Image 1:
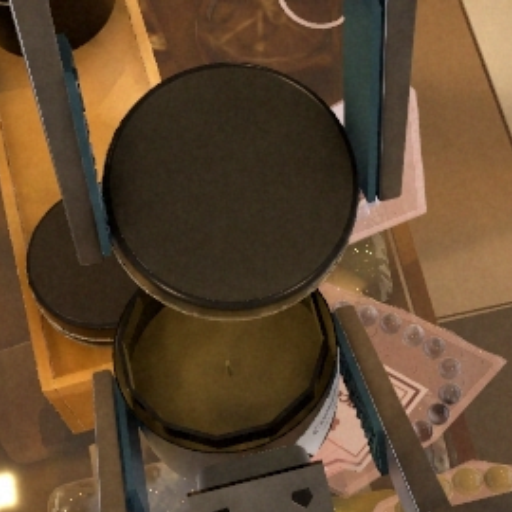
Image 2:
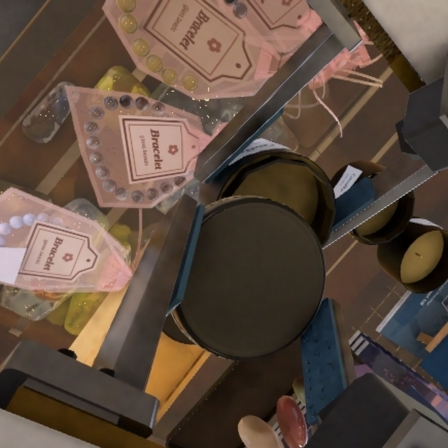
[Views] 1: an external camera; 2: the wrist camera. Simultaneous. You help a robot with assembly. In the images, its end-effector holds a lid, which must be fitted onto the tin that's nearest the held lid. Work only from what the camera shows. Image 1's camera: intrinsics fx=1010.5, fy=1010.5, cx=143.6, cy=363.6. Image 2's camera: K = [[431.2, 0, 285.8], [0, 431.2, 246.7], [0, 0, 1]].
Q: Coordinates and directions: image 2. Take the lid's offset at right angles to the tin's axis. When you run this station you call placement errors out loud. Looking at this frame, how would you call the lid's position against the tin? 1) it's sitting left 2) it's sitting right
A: 1

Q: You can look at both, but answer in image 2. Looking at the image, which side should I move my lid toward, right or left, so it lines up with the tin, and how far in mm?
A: Right, 26 mm

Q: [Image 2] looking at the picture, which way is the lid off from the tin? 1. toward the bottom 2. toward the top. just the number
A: 1

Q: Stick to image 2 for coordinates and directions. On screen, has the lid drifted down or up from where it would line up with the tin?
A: Down

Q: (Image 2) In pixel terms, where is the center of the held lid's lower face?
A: [246, 276]

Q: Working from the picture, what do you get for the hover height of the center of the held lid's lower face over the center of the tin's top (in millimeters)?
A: 30

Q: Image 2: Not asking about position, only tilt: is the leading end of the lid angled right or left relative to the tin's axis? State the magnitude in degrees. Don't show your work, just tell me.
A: 6 degrees left

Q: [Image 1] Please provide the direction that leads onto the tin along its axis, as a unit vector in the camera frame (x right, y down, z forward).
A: [0.18, 0.38, 0.91]

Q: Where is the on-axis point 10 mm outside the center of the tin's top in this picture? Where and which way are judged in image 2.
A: [288, 226]

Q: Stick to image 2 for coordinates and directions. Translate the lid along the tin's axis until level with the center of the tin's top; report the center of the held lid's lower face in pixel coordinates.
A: [230, 249]

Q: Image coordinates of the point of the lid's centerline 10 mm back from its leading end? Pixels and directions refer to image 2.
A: [255, 280]

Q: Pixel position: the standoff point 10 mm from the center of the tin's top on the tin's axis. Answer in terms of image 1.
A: [216, 324]

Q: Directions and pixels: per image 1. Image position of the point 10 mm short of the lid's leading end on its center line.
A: [230, 182]

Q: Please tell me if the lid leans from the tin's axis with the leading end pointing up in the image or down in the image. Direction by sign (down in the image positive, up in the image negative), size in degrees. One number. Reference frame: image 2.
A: 16

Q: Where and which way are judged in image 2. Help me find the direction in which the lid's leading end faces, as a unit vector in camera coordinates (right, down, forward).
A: [-0.43, -0.09, 0.90]

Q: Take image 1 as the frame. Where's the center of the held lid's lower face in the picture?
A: [228, 195]

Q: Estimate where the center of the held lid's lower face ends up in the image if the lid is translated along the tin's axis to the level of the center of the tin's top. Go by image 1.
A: [238, 250]

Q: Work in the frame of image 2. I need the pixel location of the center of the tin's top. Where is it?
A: [281, 219]

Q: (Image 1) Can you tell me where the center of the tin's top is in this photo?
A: [220, 339]

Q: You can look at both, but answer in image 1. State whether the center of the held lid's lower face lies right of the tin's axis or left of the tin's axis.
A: Right
